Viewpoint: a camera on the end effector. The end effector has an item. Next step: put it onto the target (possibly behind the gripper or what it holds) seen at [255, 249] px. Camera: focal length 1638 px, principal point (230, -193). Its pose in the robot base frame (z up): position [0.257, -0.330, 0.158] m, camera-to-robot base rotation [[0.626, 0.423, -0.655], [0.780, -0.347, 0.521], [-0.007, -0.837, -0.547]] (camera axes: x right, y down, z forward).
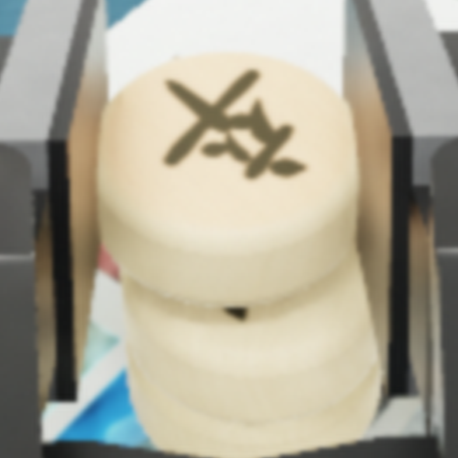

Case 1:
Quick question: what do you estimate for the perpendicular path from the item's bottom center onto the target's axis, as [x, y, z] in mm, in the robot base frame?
[3.9, 0.2, 0.0]

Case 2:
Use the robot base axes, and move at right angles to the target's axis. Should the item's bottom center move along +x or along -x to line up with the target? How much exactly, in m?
0.0039 m +x

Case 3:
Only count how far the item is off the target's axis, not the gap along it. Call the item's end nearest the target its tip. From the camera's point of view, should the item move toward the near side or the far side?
Toward the near side.

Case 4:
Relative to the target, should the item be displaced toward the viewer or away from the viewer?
Toward the viewer

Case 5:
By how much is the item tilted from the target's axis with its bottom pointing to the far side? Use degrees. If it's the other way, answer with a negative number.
-1.1

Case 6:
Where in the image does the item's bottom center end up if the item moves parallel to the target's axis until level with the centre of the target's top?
(227, 226)

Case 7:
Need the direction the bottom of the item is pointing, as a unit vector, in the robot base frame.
[0.01, -0.02, -1.00]

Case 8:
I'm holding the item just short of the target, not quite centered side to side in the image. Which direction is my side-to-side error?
Leftward.

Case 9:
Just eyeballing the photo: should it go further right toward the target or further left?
It should go further right.

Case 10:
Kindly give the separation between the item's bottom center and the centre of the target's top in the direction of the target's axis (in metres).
0.0022

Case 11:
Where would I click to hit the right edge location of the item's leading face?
(361, 210)

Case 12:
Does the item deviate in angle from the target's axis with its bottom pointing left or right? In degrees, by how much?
0.3° left

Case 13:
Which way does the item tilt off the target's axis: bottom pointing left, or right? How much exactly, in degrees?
0.3° left

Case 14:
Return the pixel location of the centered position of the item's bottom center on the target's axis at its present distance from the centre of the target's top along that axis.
(255, 233)

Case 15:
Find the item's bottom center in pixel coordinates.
(227, 210)

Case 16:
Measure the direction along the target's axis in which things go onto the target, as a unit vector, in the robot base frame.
[0.00, 0.00, -1.00]

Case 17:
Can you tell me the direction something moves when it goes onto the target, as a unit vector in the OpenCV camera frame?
[0.01, 0.84, 0.55]

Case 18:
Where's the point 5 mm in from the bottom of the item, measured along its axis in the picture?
(227, 171)

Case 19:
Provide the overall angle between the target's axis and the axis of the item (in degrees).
1.1

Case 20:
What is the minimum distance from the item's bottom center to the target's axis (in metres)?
0.0039
